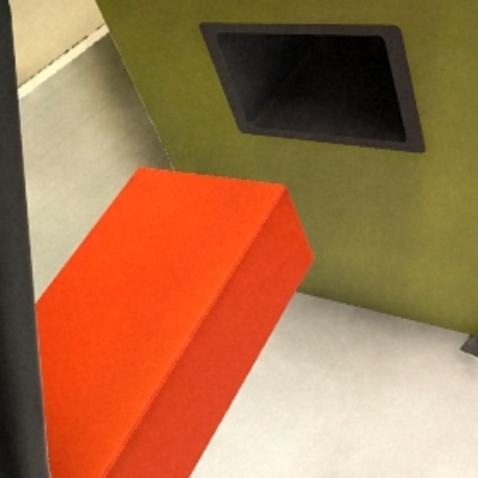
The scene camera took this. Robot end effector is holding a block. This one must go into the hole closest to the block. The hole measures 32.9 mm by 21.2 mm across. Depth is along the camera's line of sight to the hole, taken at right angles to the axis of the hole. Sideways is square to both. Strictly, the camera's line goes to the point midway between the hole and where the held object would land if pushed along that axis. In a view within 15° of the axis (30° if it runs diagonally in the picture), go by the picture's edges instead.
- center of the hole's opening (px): x=308, y=86
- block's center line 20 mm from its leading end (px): x=160, y=308
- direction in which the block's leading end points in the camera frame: [0.49, -0.73, 0.47]
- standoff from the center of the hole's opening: 30.8 mm
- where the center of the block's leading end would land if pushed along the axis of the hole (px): x=317, y=90
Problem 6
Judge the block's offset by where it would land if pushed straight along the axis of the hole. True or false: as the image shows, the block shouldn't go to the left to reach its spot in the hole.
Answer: False
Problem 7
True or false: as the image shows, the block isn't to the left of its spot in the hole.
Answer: True
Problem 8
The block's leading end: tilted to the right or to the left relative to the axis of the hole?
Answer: left
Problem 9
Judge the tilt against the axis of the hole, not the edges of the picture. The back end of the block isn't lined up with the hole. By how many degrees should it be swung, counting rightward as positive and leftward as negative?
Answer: -3°
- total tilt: 3°
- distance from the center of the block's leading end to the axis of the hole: 1.7 mm
